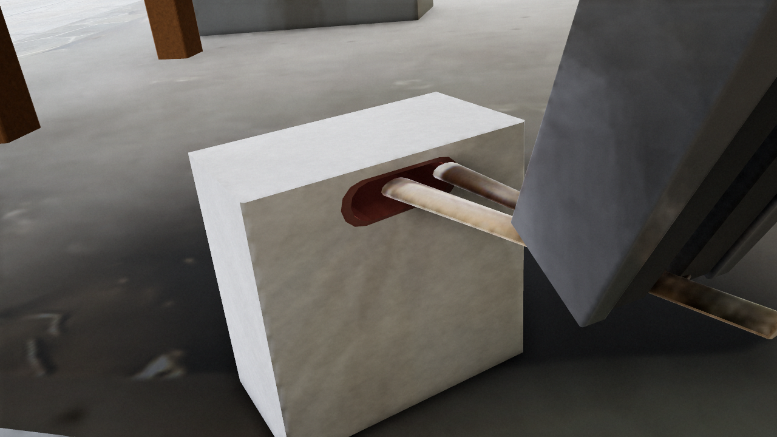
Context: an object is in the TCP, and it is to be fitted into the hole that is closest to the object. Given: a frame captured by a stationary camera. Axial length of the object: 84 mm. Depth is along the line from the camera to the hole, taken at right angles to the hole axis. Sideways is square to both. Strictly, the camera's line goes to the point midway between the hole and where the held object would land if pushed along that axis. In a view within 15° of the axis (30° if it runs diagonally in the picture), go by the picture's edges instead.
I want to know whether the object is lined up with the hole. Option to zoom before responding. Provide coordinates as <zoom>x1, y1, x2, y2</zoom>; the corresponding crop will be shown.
<zoom>350, 50, 580, 280</zoom>
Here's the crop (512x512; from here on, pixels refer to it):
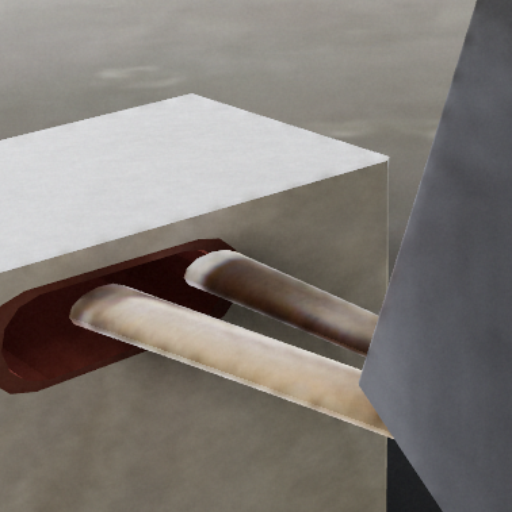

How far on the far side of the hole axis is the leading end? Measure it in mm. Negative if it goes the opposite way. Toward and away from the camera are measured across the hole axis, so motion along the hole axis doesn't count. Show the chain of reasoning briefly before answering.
Leading end at [152, 285], hole at [116, 315]
Gap along the axis ≈ 1.6 mm
Pushed straight in, it lands at [144, 281]
Its miss has a component of 7.8 px away from the camera
Scale that way ≈ 7.44 px/mm
Offset = 7.8 / 7.44 = 1.0 mm
=> 1.0

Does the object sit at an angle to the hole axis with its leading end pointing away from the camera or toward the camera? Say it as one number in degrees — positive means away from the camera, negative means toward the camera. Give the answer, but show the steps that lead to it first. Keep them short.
If it were straight, the object would be seen about 38° from end-on
It's seen about 40° from end-on
Its rear end leans 40 - 38 = 2° away from the camera, so its leading end points toward the camera
=> -2

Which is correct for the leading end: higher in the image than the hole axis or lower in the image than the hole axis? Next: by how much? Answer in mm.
Higher, 4.6 mm

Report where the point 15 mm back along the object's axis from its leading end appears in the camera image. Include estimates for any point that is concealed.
[243, 321]

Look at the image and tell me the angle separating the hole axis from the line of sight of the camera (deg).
37°

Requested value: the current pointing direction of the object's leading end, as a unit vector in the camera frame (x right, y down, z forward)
[-0.56, -0.28, 0.78]

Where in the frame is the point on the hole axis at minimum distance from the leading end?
[124, 319]

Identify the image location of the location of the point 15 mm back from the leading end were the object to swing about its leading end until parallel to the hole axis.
[235, 329]
